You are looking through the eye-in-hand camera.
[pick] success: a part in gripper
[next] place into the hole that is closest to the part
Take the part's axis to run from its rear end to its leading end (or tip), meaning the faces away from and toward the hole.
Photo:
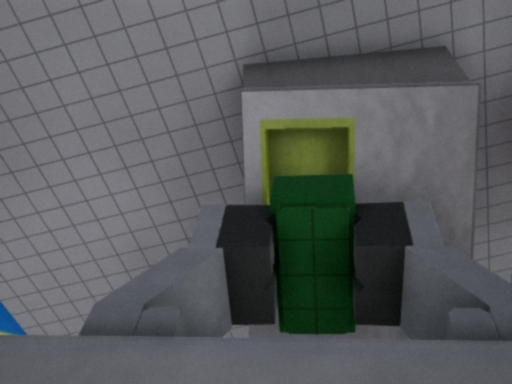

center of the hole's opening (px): [307, 202]
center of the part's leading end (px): [315, 243]
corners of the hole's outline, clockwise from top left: [265, 128], [349, 127], [349, 273], [269, 273]
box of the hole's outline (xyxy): [265, 127, 349, 273]
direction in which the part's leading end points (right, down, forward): [0.10, -0.45, 0.89]
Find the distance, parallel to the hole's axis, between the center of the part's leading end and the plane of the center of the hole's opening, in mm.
Hard to tell when looking along the axis: probably 14 to 29 mm. A side view would settle it.
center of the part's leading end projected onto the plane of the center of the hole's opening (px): [315, 221]
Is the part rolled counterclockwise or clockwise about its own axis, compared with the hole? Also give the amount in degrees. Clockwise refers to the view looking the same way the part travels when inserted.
counterclockwise, 1°
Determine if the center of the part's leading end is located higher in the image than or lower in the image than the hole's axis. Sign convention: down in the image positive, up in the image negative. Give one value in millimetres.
4.6
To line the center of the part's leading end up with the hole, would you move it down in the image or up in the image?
up
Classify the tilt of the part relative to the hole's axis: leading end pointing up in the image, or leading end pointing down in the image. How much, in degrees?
up, 15°
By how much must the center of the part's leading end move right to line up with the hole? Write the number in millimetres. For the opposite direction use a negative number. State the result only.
-1.8
